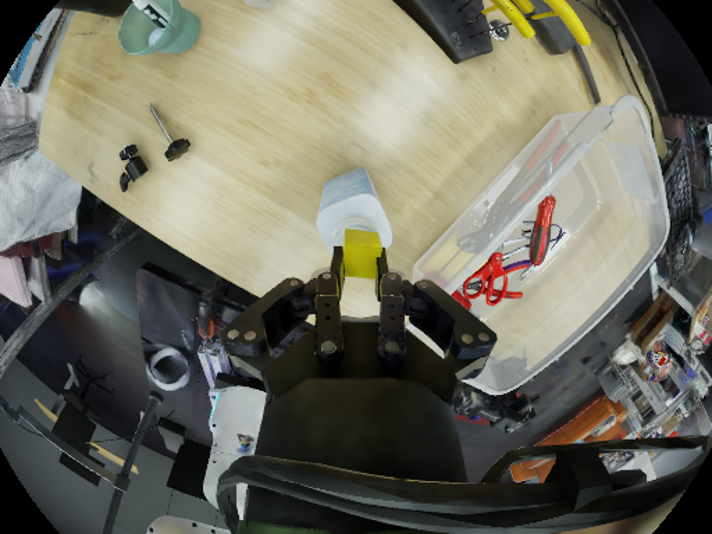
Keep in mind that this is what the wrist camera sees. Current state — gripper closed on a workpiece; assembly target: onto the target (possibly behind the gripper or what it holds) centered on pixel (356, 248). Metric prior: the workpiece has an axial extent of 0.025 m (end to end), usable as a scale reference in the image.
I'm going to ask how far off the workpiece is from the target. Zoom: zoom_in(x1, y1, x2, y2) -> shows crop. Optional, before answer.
zoom_in(280, 170, 420, 310)
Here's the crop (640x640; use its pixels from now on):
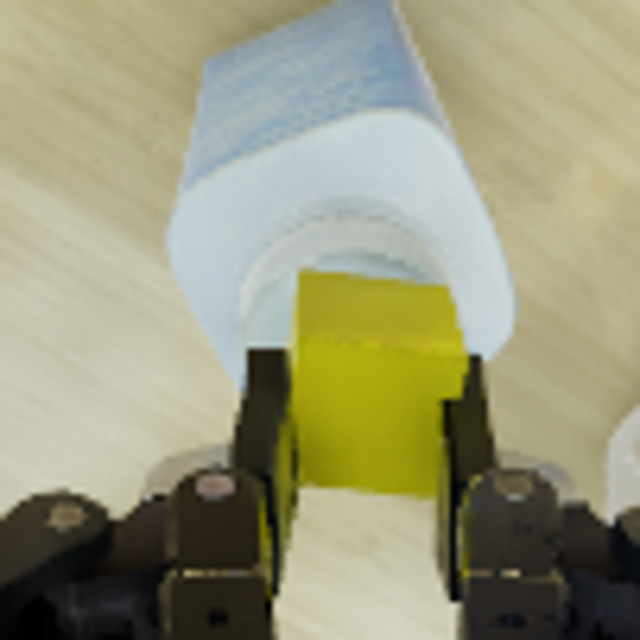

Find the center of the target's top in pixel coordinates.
[352, 357]

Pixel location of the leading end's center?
[363, 344]

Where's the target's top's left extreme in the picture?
[236, 367]

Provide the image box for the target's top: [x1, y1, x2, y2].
[237, 251, 466, 454]

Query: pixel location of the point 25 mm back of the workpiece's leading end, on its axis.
[370, 420]

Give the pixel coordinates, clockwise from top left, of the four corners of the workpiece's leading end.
[298, 266], [450, 285], [423, 418], [279, 401]

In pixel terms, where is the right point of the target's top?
[468, 347]

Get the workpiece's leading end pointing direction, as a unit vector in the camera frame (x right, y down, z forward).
[-0.03, -0.52, 0.85]

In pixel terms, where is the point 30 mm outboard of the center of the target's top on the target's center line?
[359, 452]

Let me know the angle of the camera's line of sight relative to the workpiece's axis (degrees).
26.9 deg

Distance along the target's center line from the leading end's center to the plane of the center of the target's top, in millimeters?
3 mm

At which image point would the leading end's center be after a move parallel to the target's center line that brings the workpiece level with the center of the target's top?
[362, 336]

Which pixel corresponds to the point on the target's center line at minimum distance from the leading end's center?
[353, 365]

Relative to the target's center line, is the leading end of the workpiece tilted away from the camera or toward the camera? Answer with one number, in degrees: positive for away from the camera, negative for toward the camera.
+0.9

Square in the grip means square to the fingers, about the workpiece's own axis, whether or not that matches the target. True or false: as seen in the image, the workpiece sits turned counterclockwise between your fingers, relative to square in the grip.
False

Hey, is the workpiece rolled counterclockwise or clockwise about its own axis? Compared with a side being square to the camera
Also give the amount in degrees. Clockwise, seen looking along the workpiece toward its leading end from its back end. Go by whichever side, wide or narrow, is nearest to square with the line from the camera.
clockwise, 13.8 deg

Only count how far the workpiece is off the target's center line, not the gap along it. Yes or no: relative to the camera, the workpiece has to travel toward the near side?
No

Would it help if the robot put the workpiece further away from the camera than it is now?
Yes
